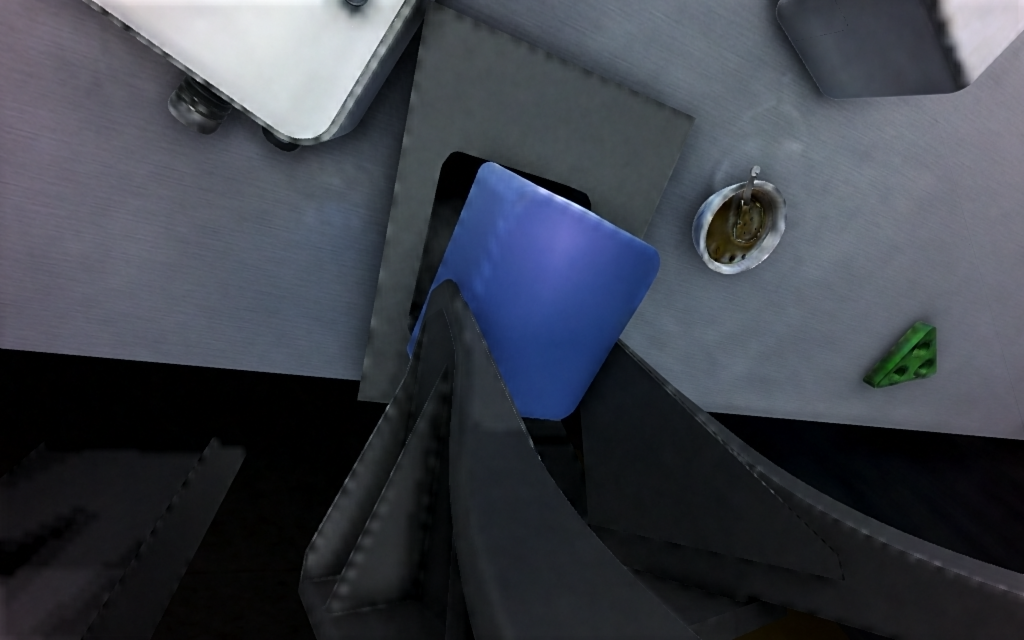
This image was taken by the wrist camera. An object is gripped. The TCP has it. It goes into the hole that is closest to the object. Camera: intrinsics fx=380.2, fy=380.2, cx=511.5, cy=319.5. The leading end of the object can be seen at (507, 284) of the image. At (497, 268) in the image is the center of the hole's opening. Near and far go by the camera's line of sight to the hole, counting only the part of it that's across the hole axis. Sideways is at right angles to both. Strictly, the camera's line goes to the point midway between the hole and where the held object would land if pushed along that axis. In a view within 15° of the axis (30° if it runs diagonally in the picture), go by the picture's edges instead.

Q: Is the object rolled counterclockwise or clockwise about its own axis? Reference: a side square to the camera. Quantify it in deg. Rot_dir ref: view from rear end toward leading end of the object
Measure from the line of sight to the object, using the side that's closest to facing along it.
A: 25° counterclockwise

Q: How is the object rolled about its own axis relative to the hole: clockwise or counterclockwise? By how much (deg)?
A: 9° clockwise

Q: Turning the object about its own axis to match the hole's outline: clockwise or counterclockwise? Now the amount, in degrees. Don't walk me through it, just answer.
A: 9° counterclockwise

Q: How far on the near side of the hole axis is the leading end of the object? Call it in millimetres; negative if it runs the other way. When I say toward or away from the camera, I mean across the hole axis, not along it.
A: -3.2

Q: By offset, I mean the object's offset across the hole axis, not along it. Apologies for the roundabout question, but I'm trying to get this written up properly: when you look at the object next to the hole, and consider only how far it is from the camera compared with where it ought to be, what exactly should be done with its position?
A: Move it closer to the camera

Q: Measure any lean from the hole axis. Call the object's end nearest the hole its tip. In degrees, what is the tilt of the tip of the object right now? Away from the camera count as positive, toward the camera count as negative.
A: -8°

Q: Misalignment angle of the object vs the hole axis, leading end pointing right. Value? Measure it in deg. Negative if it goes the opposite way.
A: -8

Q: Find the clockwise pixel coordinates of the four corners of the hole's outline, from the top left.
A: (445, 145), (597, 195), (535, 357), (404, 336)

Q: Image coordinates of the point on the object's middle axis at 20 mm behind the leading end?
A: (529, 307)

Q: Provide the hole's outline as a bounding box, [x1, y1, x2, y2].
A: [404, 145, 597, 357]

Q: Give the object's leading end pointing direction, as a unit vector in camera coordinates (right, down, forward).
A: [-0.39, -0.47, 0.79]

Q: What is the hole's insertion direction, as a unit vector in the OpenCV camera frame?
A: [-0.21, -0.45, 0.87]

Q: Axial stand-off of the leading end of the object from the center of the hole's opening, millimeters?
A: 11.0 mm

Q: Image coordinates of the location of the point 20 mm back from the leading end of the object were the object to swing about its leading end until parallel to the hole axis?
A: (519, 306)

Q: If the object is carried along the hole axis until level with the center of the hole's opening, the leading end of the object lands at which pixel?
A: (502, 274)
